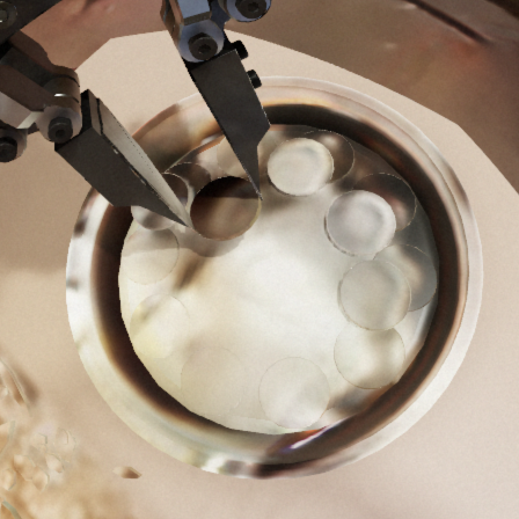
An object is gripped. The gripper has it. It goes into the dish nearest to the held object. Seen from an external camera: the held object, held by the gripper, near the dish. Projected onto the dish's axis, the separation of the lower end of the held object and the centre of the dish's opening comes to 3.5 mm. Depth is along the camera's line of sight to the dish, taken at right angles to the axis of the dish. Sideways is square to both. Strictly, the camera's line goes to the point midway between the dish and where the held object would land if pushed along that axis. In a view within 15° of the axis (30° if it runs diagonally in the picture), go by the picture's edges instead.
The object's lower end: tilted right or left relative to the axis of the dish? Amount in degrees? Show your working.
Lower end at (225, 208)
10 mm back along its center line: (215, 194)
If it were straight, that would be at (218, 196)
The difference has a component of 1.0 px left
At about 3.17 px/mm, that's 1.0 / 3.17 = 0.3 mm
Its rear end leans asin(0.3 / 10) = 2° that way, so its lower end points right
=> 2 degrees right

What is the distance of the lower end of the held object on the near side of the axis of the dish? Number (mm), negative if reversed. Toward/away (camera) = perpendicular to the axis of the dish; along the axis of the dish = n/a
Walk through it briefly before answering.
Lower end at (225, 208), dish at (259, 250)
Gap along the axis ≈ 3.5 mm
Pushed straight in, it lands at (228, 212)
Its miss has a component of 48.6 px to the far side
Scale that way ≈ 2.71 px/mm
Offset = 48.6 / 2.71 = 17.9 mm
=> -17.9

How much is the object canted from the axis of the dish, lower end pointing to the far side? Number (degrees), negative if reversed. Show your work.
Lower end at (225, 208)
10 mm back along its center line: (215, 194)
If it were straight, that would be at (218, 196)
The difference has a component of 3.9 px to the far side
At about 2.71 px/mm, that's 3.9 / 2.71 = 1.4 mm
Its rear end leans asin(1.4 / 10) = 8° that way, so its lower end points to the near side
=> -8
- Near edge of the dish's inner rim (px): (361, 441)
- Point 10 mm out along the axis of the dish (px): (254, 241)
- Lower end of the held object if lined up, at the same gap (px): (257, 247)
